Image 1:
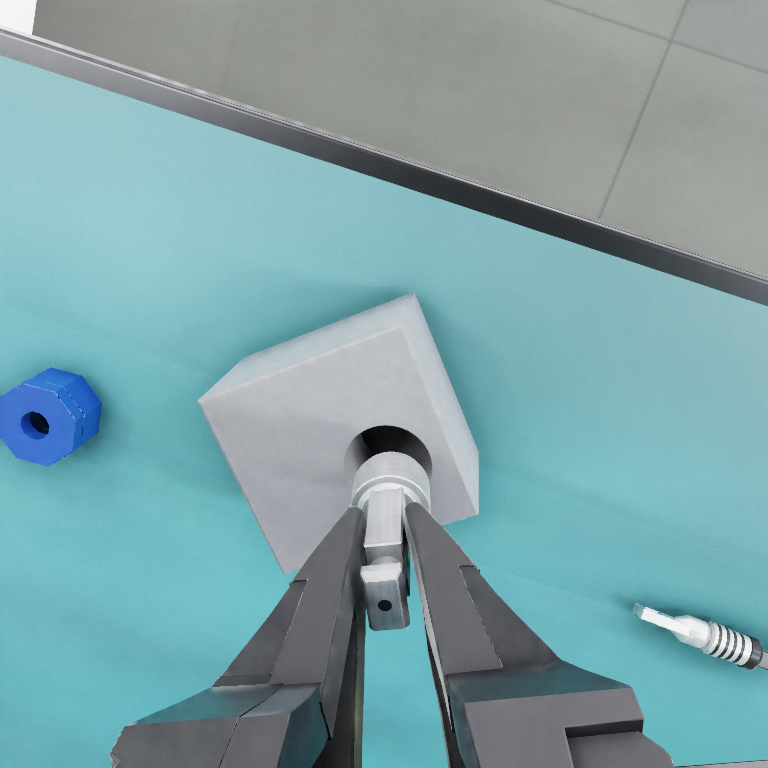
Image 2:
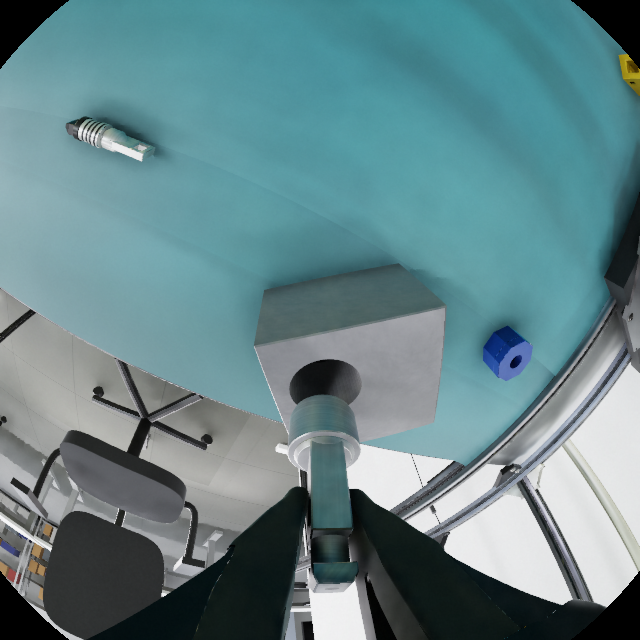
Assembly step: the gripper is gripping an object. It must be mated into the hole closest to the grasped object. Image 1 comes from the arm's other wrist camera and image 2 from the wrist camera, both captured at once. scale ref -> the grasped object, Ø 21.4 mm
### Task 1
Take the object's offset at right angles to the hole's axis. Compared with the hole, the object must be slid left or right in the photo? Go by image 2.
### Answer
Right
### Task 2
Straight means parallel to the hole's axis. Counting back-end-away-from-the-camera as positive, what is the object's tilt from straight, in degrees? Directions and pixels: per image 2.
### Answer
-4 degrees
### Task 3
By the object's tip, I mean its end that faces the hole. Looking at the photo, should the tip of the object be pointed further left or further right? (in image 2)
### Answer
It should be pointed further left.
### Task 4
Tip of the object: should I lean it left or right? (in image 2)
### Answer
Left.
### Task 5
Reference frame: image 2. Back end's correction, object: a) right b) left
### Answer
a
